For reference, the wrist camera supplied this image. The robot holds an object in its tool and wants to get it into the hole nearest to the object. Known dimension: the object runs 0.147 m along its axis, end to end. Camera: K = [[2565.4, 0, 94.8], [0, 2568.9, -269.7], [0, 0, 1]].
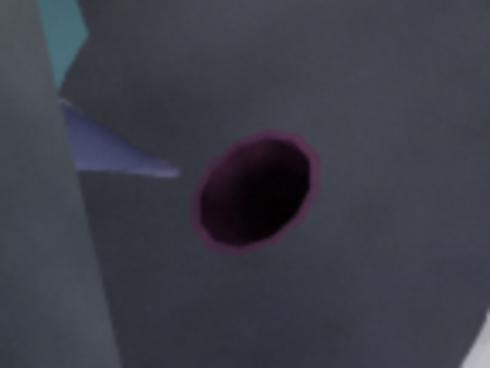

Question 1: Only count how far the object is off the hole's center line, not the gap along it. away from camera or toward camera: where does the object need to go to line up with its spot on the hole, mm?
away from camera, 3 mm

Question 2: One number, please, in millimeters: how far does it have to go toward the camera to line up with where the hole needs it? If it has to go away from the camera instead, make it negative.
-3 mm

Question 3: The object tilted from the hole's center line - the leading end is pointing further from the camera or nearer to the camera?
Further

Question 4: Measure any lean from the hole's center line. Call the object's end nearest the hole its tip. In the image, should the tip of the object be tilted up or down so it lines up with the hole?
down

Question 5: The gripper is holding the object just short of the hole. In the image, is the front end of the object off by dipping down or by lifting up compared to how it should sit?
up
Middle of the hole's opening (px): (254, 192)
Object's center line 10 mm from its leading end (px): (99, 151)
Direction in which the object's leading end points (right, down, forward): [0.54, 0.28, 0.79]
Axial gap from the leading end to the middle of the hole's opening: 12 mm
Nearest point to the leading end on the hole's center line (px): (149, 151)
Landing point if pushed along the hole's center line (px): (280, 212)
